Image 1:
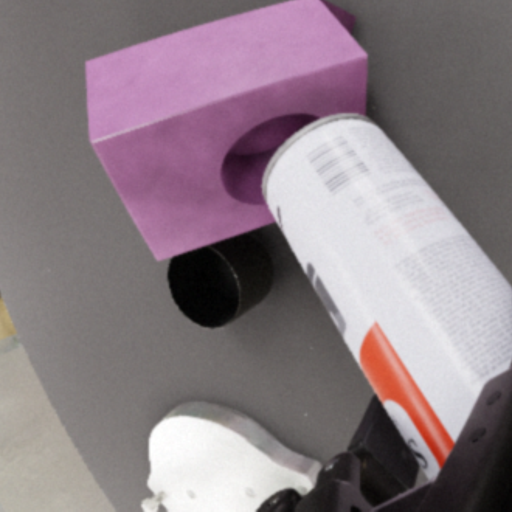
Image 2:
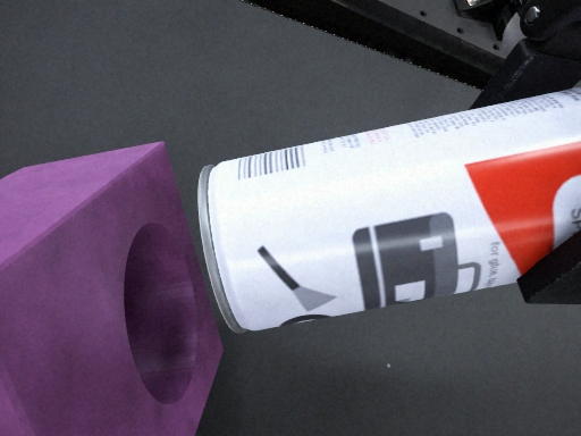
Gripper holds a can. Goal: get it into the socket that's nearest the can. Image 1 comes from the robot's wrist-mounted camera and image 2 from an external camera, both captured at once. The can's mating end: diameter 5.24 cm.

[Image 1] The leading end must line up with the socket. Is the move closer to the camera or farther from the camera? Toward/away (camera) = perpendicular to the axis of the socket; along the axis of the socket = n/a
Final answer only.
Farther
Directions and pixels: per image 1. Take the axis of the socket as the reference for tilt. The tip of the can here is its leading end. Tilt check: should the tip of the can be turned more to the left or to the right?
right
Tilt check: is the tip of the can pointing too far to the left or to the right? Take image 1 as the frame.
left
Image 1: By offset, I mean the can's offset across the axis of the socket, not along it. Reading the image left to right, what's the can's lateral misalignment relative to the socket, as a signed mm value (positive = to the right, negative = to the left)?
+14 mm
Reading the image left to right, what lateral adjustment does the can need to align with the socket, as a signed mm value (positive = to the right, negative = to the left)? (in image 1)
-14 mm
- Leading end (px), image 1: (323, 166)
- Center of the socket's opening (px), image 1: (281, 163)
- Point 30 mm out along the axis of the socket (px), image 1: (307, 216)
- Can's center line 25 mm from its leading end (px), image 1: (355, 212)
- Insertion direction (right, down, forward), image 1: [-0.35, -0.66, 0.66]
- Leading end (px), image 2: (223, 248)
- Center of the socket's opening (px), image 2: (165, 310)
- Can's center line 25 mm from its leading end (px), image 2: (302, 233)
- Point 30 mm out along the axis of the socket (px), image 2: (262, 297)
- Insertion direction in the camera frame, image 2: [-0.98, 0.16, 0.15]
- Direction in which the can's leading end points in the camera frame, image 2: [-0.98, 0.19, 0.08]
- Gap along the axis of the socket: 1.9 cm
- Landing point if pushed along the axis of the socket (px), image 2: (166, 257)
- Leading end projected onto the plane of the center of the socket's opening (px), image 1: (305, 134)
